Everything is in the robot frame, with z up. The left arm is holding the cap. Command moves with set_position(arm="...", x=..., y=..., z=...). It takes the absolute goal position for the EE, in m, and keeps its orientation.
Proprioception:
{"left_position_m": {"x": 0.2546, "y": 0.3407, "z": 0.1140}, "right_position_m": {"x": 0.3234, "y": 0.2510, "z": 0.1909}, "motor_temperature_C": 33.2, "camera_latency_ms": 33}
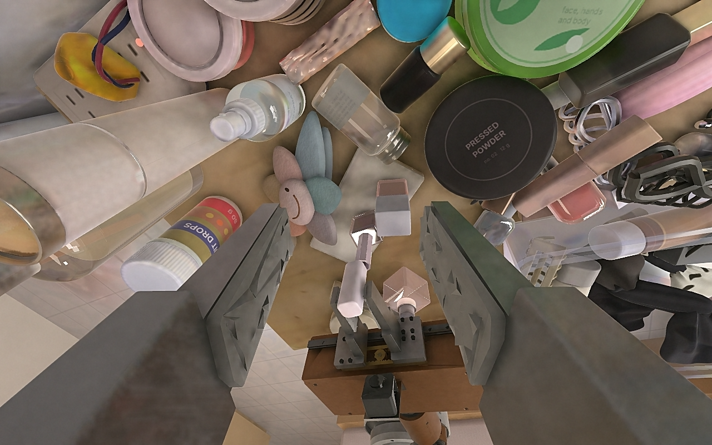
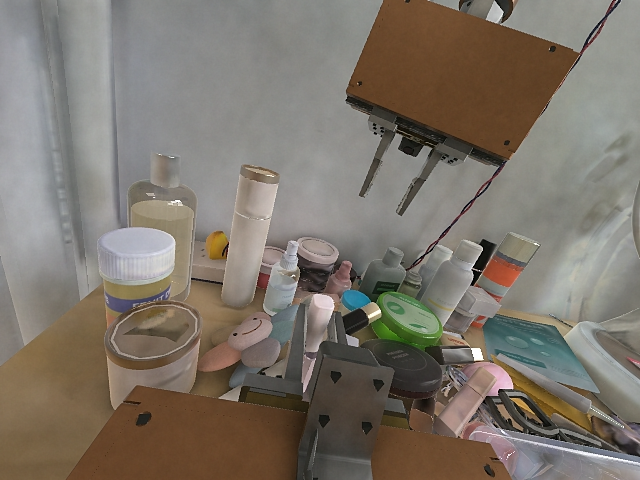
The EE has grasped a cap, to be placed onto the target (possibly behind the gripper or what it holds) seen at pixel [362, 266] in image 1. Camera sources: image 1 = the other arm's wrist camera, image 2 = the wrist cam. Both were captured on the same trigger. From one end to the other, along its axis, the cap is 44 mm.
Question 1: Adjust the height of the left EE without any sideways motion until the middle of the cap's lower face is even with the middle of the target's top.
set_position(arm="left", x=0.2546, y=0.3407, z=0.1088)
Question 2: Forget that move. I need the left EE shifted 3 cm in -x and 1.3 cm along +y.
set_position(arm="left", x=0.2246, y=0.3537, z=0.1140)
